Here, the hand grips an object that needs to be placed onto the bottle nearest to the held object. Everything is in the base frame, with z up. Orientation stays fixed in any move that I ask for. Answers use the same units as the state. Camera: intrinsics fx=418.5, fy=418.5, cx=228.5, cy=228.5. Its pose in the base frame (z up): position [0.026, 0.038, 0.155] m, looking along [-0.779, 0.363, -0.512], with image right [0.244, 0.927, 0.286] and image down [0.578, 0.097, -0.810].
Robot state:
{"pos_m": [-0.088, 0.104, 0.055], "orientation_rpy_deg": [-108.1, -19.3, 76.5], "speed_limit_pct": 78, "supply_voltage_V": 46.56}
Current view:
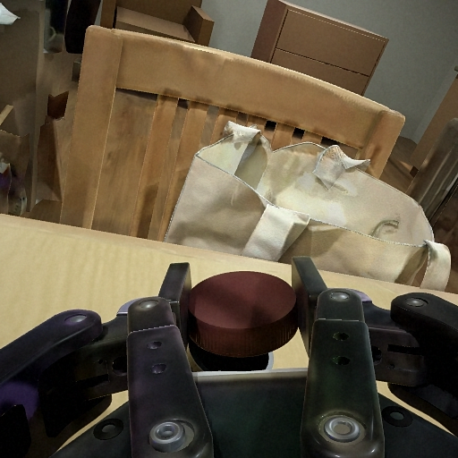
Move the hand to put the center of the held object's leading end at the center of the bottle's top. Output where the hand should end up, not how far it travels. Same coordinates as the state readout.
[-0.088, 0.104, 0.041]
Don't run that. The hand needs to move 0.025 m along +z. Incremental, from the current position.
[0.000, 0.000, 0.025]
